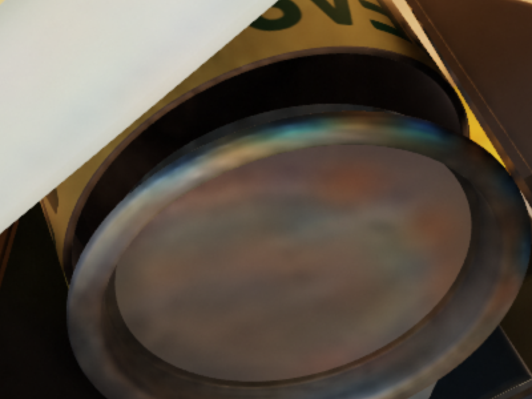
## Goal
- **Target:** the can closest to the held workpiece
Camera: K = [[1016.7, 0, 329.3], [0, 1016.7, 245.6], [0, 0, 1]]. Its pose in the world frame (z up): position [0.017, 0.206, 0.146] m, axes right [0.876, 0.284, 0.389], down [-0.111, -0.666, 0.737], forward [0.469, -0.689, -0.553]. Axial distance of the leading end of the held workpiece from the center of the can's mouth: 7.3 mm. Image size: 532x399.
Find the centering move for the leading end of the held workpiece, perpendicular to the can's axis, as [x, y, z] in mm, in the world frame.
[-0.5, 1.6, 0.0]

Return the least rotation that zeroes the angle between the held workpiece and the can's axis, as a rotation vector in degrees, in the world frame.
[3, 10, 0]

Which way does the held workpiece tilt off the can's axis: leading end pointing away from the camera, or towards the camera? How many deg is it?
away, 8.3°

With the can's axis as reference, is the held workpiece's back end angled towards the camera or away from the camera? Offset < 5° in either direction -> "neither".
towards

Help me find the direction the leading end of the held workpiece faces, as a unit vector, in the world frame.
[0.18, -0.06, -0.98]

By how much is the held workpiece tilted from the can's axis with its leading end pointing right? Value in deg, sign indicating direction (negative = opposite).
7.2

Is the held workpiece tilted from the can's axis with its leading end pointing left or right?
right

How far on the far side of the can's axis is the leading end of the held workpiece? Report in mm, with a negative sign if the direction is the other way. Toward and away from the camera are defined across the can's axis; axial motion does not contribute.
1.6

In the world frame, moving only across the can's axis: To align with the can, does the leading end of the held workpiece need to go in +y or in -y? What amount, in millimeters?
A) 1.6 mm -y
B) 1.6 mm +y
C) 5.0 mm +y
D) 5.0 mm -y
B
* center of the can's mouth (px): (278, 218)
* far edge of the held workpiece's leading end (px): (345, 365)
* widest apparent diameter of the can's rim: 416 px
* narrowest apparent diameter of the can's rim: 248 px
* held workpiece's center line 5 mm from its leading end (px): (303, 285)
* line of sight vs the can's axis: 53.7°
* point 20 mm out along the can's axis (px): (329, 321)
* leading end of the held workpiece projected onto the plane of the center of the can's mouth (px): (278, 225)
